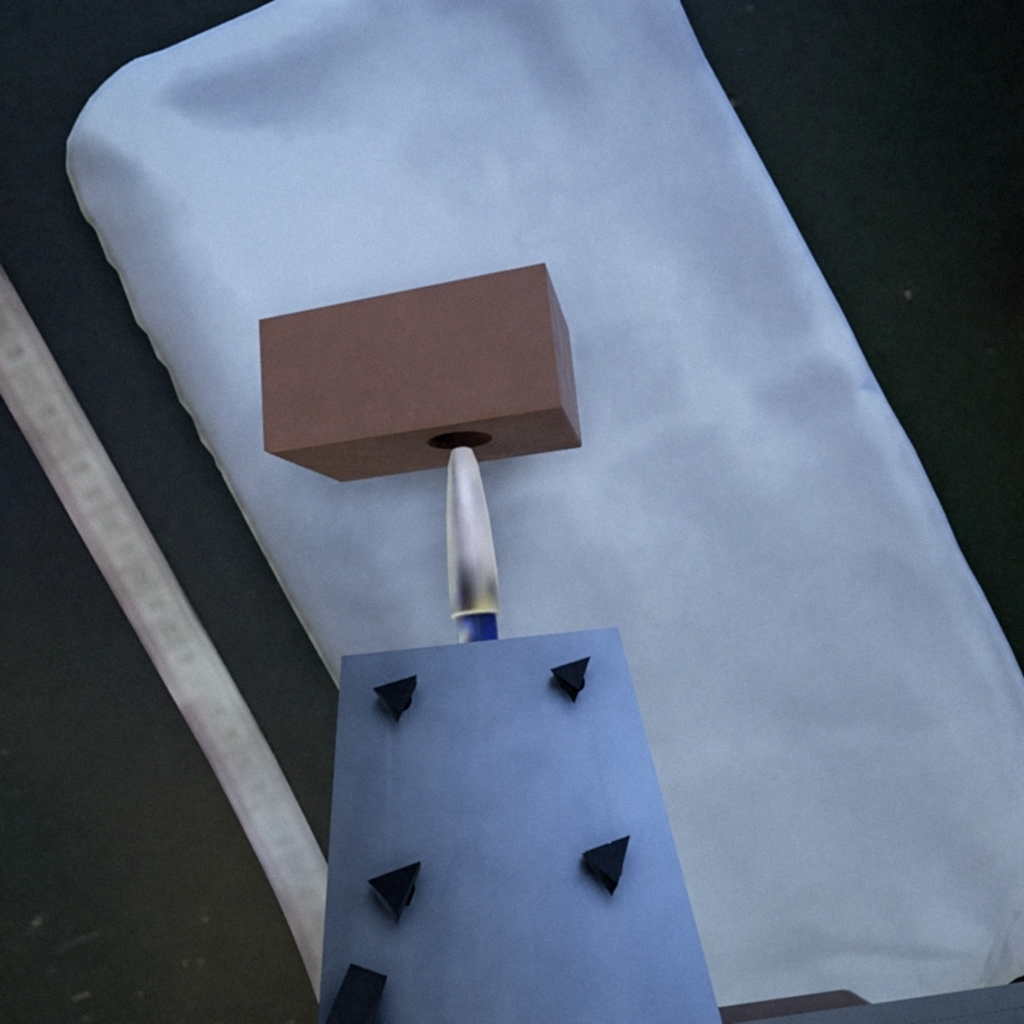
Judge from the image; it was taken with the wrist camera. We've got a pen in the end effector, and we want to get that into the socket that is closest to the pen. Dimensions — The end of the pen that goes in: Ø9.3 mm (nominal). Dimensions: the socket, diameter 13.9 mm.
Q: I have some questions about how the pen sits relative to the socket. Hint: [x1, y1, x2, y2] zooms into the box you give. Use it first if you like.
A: [370, 420, 560, 610]
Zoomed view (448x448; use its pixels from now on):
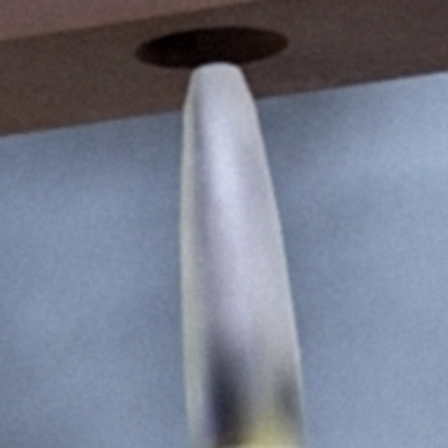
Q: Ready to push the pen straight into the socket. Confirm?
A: Not yet. Tilt the pen's tail end 8° farther from the camera, pivoting on its leading end. Then push it straight in.
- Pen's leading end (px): (215, 68)
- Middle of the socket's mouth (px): (211, 48)
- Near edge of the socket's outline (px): (209, 27)
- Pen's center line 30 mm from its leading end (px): (244, 392)
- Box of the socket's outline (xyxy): [134, 26, 288, 69]
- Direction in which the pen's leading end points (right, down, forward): [-0.10, -0.95, 0.29]
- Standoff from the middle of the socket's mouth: 1 mm
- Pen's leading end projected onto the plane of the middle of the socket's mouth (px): (214, 53)
